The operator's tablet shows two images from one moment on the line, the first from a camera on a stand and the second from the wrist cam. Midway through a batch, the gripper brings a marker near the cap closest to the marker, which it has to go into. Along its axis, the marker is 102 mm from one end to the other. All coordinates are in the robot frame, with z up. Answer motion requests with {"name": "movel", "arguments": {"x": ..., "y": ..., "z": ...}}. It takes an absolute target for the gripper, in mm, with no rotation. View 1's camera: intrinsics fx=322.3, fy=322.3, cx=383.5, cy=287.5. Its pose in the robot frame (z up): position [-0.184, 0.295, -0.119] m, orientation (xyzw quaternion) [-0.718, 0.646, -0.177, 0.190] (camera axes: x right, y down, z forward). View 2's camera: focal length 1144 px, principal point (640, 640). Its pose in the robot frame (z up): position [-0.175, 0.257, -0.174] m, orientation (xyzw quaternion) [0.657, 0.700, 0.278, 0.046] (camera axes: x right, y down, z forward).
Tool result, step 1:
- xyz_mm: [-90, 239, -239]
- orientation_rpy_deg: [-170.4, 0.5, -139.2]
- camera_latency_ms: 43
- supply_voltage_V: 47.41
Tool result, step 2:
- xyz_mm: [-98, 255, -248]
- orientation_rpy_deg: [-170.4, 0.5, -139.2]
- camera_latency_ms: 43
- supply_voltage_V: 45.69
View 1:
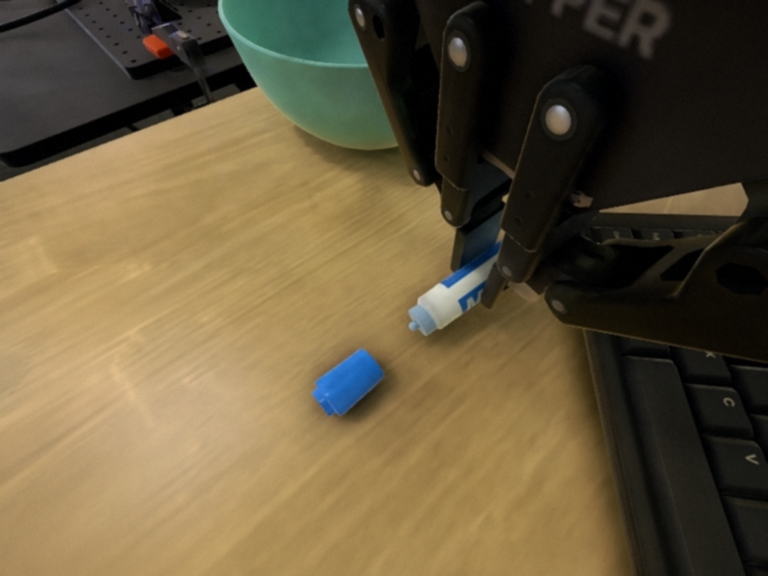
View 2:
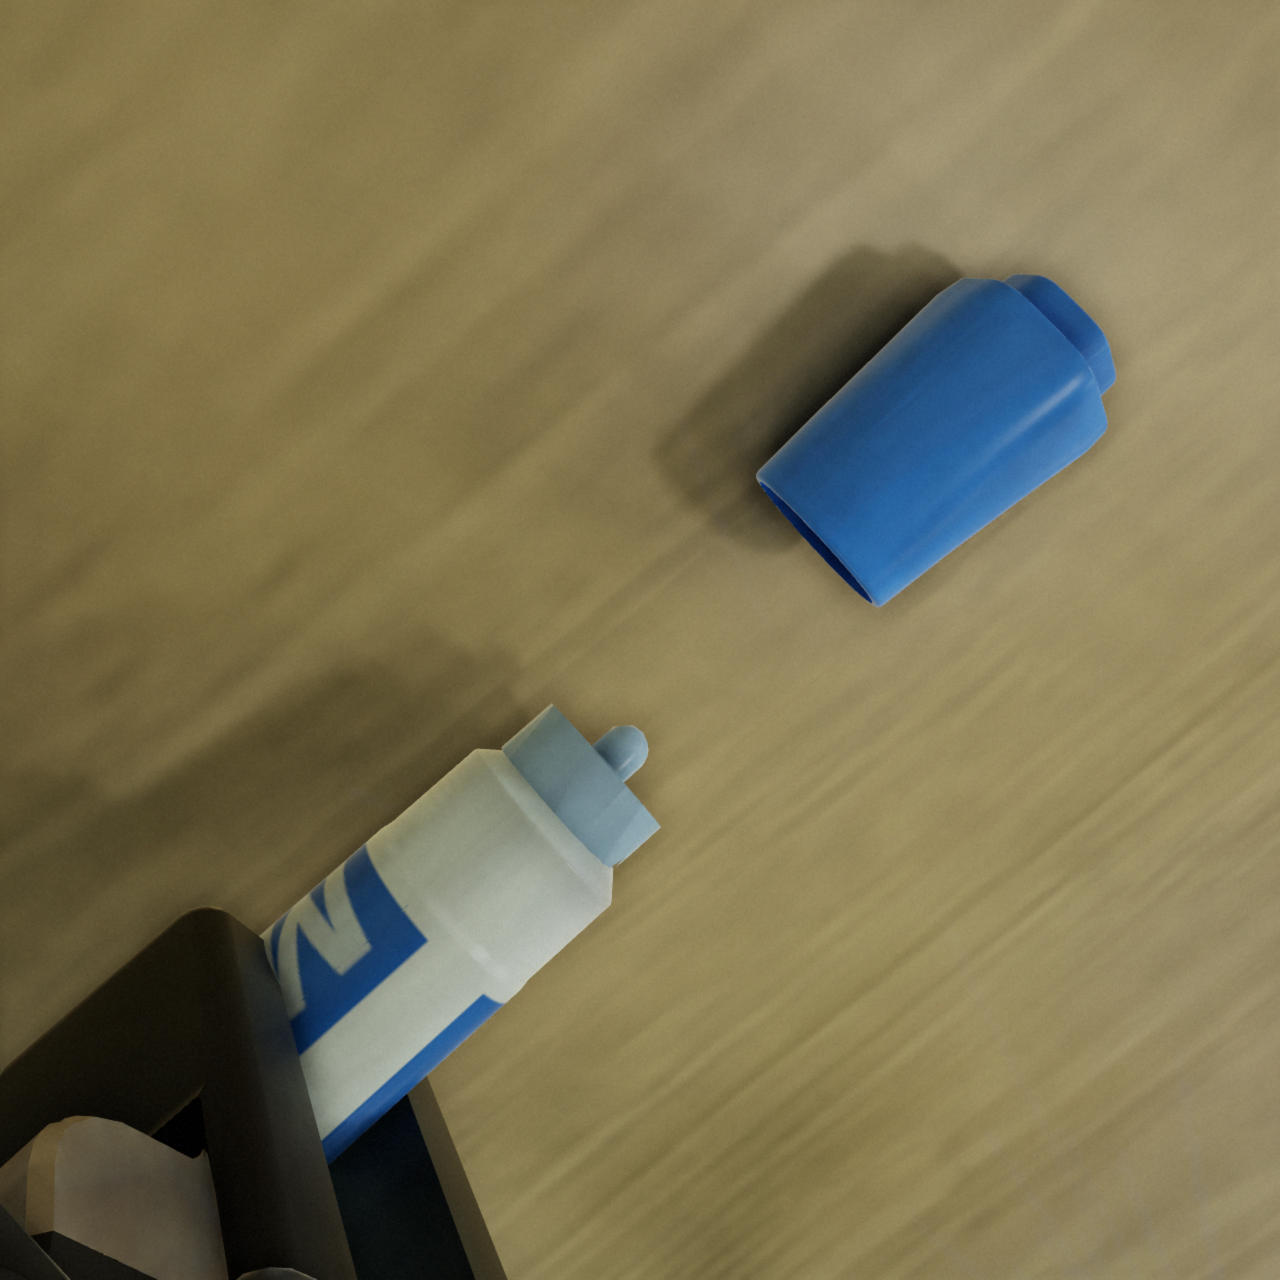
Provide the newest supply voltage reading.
45.69 V

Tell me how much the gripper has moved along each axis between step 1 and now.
[-8, 16, -9]

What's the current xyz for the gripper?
[-98, 255, -248]
